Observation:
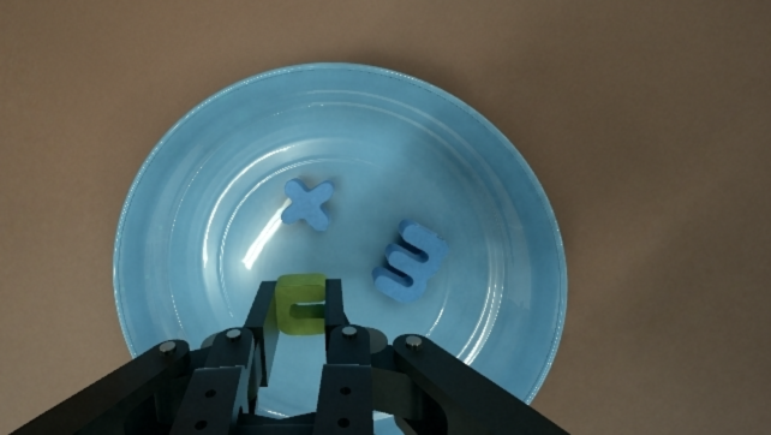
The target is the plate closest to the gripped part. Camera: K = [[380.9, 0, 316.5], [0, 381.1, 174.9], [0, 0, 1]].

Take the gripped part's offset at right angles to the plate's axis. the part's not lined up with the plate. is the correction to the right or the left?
to the right
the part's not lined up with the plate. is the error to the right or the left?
to the left
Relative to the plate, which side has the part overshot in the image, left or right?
Left
